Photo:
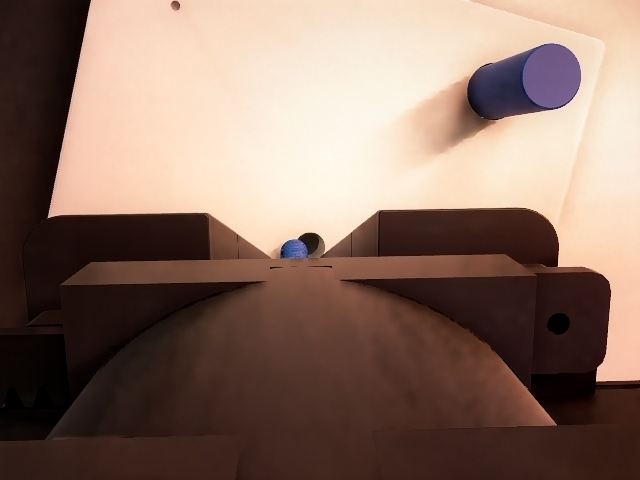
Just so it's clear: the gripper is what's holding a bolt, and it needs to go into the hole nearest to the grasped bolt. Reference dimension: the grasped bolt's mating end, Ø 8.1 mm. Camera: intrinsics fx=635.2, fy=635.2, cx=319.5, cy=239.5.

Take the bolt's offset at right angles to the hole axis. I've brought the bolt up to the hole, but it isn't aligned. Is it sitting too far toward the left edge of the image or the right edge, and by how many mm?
The left edge, 4.9 mm

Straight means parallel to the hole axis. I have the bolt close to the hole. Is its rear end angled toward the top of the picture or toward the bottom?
Bottom

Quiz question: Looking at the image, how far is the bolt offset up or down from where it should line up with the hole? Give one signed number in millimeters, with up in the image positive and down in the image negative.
-1.0 mm

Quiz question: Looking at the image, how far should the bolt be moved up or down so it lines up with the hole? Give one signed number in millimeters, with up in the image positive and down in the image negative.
+1.0 mm

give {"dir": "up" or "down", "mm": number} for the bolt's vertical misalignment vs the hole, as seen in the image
{"dir": "down", "mm": 1.0}
